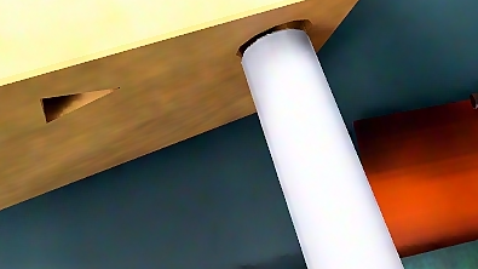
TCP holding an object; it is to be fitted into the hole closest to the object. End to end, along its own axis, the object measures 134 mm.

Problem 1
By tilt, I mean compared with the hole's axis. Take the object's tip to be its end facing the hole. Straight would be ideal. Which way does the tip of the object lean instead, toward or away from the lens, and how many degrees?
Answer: Away from the lens, 9°

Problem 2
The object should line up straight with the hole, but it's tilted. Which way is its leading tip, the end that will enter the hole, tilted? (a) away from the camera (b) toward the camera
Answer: a

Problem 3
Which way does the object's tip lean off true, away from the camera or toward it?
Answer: Away
